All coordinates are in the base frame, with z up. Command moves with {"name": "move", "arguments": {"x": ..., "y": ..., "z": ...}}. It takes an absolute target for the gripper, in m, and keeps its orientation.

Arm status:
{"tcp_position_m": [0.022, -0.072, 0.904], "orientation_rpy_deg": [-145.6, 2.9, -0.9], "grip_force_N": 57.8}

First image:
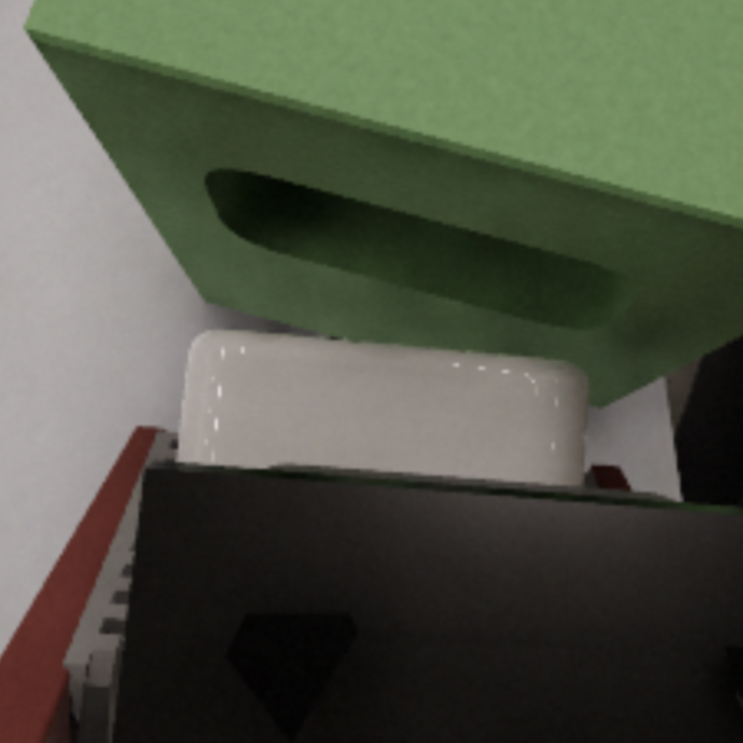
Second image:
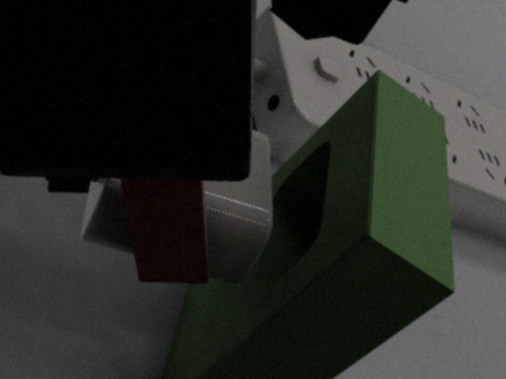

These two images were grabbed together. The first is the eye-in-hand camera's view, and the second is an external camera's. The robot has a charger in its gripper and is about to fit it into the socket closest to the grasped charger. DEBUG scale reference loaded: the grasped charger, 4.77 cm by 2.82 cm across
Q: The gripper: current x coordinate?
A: 0.022 m
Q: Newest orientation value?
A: [-145.6, 2.9, -0.9]
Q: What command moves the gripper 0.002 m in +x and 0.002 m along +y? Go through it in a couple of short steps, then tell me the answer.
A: Now at [0.022, -0.072, 0.904]
Move by [0.002, 0.002, 0.000]
x: 0.022 + 0.002 = 0.024
y: -0.072 + 0.002 = -0.070
z: 0.904 + 0.000 = 0.904
Answer: {"name": "move", "arguments": {"x": 0.024, "y": -0.070, "z": 0.904}}
